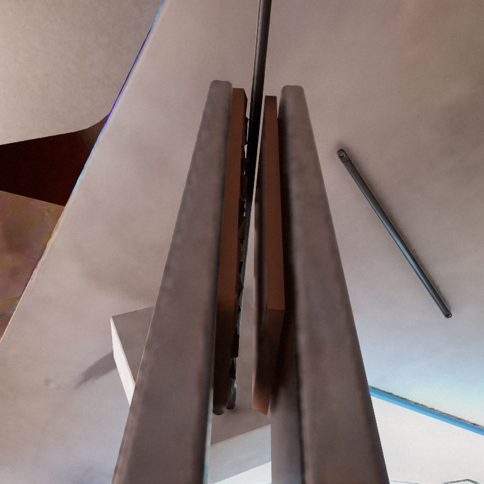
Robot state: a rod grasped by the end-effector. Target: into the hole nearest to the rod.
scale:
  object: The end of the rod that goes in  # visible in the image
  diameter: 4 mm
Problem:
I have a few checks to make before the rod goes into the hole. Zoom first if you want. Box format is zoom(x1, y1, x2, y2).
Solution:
zoom(180, 360, 280, 460)
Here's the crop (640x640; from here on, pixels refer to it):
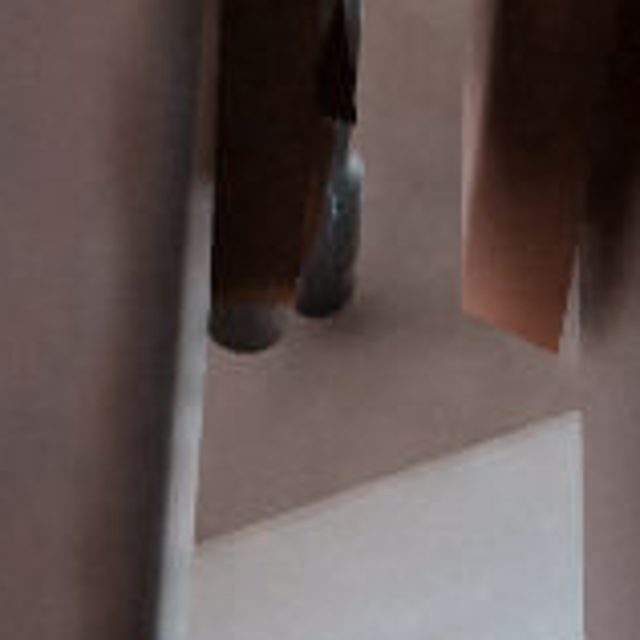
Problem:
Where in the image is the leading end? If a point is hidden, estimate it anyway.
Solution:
[315, 296]
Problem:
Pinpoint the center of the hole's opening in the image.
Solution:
[245, 314]
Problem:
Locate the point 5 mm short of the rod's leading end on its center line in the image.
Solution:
[319, 250]
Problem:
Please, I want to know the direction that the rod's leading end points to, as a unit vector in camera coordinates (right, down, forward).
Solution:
[-0.06, 0.69, 0.72]
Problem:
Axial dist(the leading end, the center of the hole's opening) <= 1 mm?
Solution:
Yes
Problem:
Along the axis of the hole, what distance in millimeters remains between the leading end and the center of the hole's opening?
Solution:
0.0 mm
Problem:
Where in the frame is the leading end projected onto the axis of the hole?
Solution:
[245, 314]
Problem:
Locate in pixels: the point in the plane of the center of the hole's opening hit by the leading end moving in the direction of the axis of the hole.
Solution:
[315, 296]
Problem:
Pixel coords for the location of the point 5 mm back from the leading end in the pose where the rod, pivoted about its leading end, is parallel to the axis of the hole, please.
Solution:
[322, 235]
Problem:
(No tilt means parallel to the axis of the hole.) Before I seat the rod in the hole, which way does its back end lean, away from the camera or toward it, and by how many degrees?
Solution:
Toward the camera, by 10 degrees.
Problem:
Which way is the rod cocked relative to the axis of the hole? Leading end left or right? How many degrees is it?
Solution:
Right, 1°
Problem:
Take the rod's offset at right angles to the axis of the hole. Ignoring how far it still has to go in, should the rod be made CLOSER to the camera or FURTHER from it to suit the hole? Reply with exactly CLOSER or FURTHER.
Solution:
CLOSER
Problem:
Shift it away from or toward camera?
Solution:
Toward
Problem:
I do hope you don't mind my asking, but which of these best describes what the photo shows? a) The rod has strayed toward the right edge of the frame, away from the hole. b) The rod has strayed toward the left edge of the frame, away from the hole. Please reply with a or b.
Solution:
a
